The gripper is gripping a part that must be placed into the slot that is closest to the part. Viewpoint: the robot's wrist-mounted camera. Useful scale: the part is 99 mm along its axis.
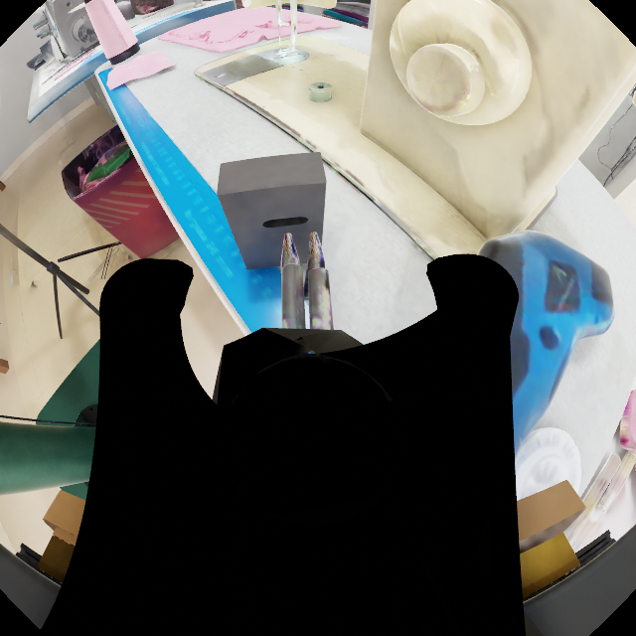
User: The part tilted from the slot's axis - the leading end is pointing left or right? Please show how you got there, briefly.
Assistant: Leading end at (300, 232)
30 mm back along its center line: (303, 303)
If it were straight, that would be at (309, 303)
The difference has a component of 5.7 px left
At about 2.91 px/mm, that's 5.7 / 2.91 = 2.0 mm
Its tail end leans asin(2.0 / 30) = 4° that way, so its leading end points right
Final answer: Right
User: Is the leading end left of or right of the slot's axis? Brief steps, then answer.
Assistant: Leading end at (300, 232), slot at (285, 222)
Gap along the axis ≈ 6.0 mm
Pushed straight in, it lands at (299, 220)
Its miss has a component of 14.1 px right
Scale that way ≈ 2.5 px/mm
Offset = 14.1 / 2.5 = 5.6 mm
Final answer: Right
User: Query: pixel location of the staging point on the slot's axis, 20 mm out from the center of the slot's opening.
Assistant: (289, 265)
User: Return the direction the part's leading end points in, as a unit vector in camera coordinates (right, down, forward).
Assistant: [-0.06, -0.94, 0.33]
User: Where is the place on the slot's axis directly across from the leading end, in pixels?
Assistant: (286, 234)
